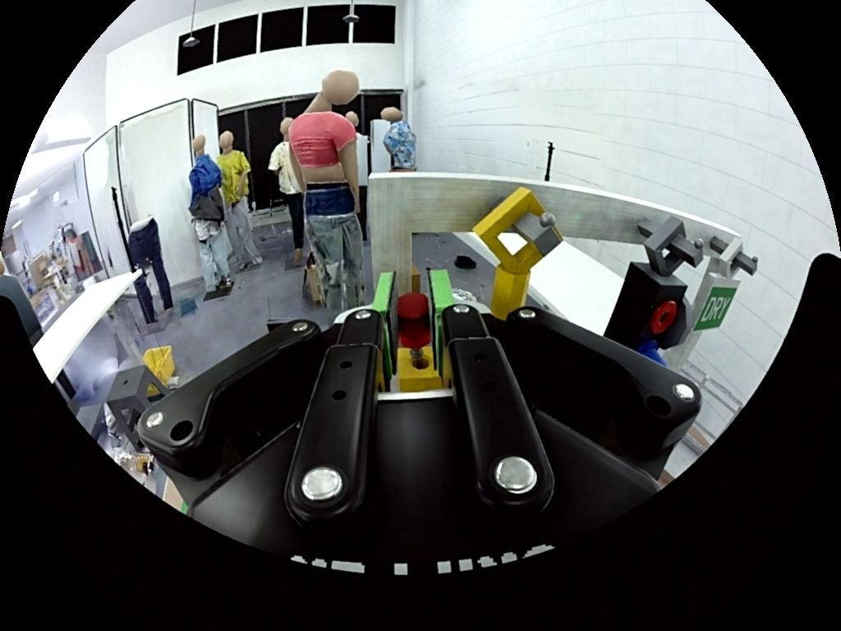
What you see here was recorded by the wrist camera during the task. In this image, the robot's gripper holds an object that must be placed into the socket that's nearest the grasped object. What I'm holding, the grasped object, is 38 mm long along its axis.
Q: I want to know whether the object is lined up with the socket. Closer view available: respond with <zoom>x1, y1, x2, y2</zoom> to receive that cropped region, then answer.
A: <zoom>350, 270, 450, 370</zoom>
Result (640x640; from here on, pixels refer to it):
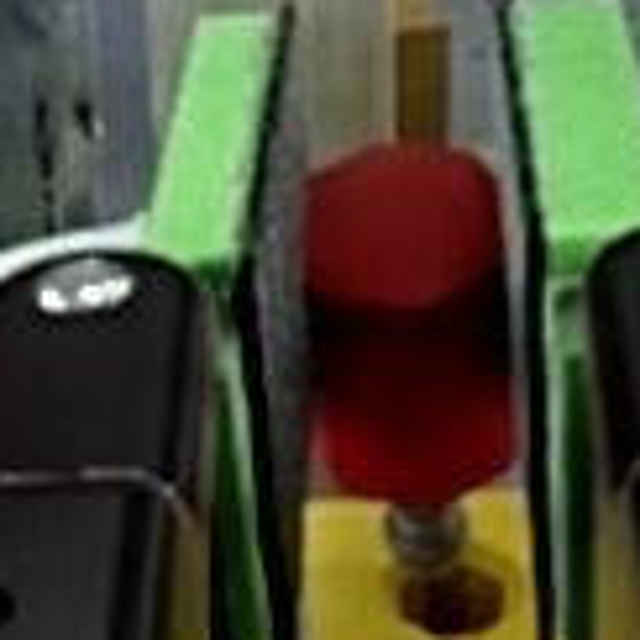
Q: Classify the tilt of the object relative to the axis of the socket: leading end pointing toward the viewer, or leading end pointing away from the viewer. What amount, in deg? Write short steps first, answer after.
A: Leading end at (429, 564)
30 mm back along its center line: (406, 303)
If it were straight, that would be at (433, 250)
The difference has a component of 46.1 px toward the viewer
At about 7.83 px/mm, that's 46.1 / 7.83 = 5.9 mm
Its back end leans asin(5.9 / 30) = 11° that way, so its leading end points away from the viewer
=> away, 11°
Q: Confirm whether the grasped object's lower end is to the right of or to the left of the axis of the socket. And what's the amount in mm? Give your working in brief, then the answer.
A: Leading end at (429, 564), socket at (452, 587)
Gap along the axis ≈ 2.8 mm
Pushed straight in, it lands at (429, 589)
Its miss has a component of 23.6 px to the left
Scale that way ≈ 12.15 px/mm
Offset = 23.6 / 12.15 = 1.9 mm
=> left, 1.9 mm
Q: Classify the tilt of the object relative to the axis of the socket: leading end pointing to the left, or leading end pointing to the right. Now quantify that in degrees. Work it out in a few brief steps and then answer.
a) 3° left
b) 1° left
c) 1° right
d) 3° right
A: Leading end at (429, 564)
30 mm back along its center line: (406, 303)
If it were straight, that would be at (433, 250)
The difference has a component of 25.0 px to the left
At about 14.16 px/mm, that's 25.0 / 14.16 = 1.8 mm
Its back end leans asin(1.8 / 30) = 3° that way, so its leading end points to the right
=> d
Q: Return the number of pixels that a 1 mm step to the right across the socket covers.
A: 12.1
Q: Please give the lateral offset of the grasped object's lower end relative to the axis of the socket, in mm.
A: 2.0 mm
